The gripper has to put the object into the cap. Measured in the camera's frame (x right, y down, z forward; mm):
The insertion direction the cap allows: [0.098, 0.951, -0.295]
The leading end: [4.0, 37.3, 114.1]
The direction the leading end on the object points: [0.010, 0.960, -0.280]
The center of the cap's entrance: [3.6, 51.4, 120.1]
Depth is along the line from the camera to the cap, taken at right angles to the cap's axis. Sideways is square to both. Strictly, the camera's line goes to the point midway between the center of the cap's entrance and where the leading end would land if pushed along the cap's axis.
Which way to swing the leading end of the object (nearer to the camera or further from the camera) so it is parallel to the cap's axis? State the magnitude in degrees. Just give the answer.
1° nearer
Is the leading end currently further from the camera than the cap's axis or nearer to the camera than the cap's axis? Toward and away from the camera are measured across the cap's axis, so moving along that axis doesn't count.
Nearer
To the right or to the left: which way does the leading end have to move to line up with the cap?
Left
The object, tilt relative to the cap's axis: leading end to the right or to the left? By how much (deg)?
5° left
